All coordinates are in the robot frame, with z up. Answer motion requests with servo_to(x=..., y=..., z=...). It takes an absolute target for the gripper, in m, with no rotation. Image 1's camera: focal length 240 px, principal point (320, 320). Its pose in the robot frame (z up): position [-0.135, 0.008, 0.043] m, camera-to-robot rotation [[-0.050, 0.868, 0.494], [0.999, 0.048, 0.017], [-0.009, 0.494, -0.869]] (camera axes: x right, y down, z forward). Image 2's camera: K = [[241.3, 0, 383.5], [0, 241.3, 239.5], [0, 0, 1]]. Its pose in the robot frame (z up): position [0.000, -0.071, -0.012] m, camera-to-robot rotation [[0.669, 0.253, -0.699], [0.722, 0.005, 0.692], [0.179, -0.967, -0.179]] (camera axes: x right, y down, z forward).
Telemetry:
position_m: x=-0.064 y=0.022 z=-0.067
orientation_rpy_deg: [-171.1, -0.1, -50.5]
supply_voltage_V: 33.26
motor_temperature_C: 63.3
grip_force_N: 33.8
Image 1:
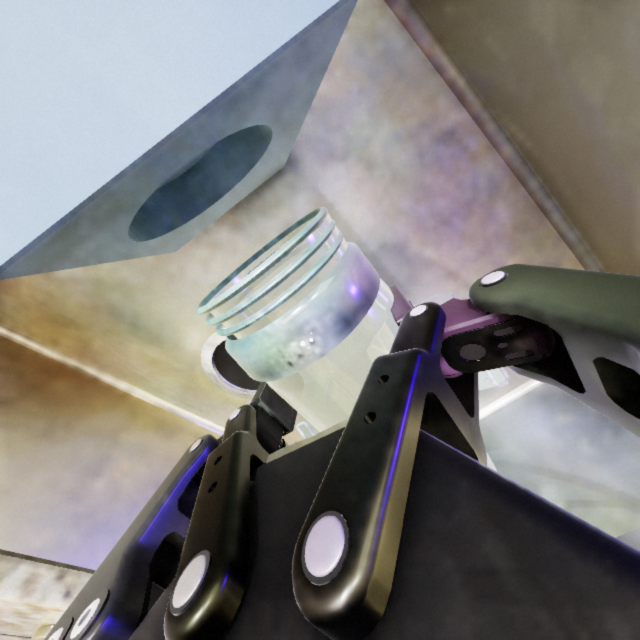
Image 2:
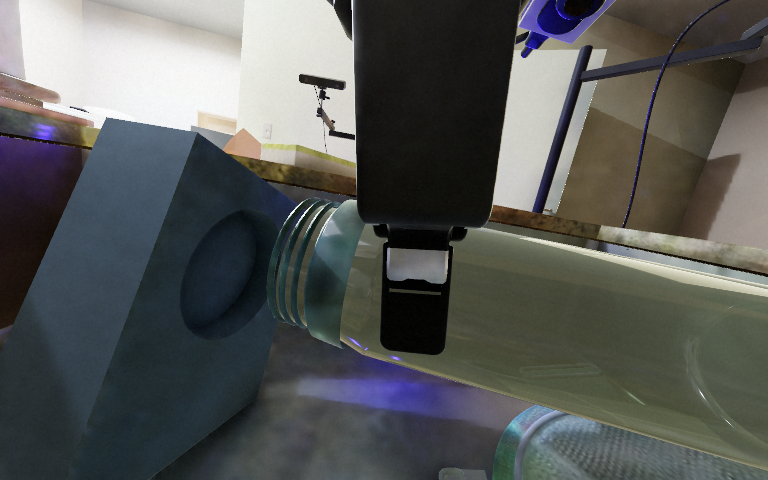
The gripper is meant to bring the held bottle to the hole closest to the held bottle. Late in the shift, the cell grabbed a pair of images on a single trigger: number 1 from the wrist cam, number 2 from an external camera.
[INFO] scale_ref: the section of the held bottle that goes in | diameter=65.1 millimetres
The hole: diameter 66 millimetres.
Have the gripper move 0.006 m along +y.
servo_to(x=-0.064, y=0.028, z=-0.067)
